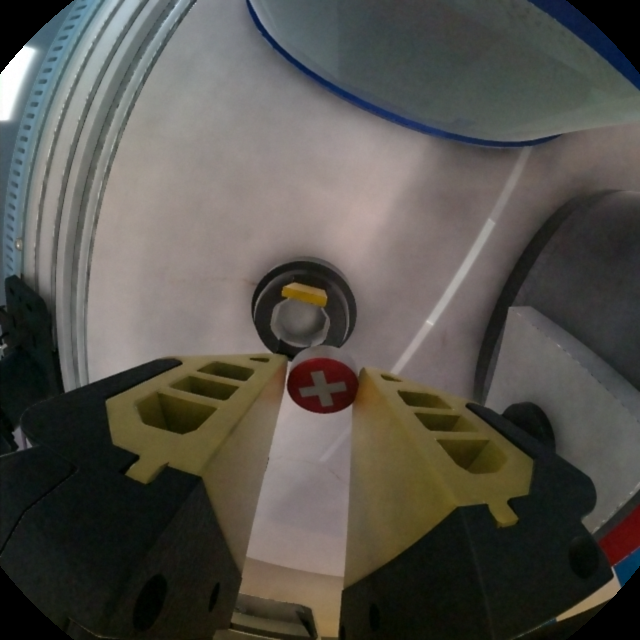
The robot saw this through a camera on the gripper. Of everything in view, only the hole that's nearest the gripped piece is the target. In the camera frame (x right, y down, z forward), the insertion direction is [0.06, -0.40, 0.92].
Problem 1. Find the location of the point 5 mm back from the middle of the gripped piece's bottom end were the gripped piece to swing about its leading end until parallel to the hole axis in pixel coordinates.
(323, 382)
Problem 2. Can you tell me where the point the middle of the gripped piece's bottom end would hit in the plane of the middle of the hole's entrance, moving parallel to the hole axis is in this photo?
(328, 325)
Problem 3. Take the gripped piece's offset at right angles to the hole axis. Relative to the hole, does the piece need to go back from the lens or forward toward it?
Back from the lens, 3.9 mm.
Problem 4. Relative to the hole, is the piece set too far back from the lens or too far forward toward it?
Too far forward toward the lens, 3.9 mm.
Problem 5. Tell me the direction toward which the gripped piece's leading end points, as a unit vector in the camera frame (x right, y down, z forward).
[0.07, -0.45, 0.89]
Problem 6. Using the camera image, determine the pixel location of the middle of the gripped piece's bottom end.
(324, 373)
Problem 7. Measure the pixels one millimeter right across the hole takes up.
2.2
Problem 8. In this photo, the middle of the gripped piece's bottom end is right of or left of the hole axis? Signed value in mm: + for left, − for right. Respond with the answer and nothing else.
-12.5
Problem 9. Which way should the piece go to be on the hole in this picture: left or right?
left
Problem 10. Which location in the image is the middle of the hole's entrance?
(298, 328)
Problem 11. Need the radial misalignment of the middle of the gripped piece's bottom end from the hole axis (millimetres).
13.1 mm
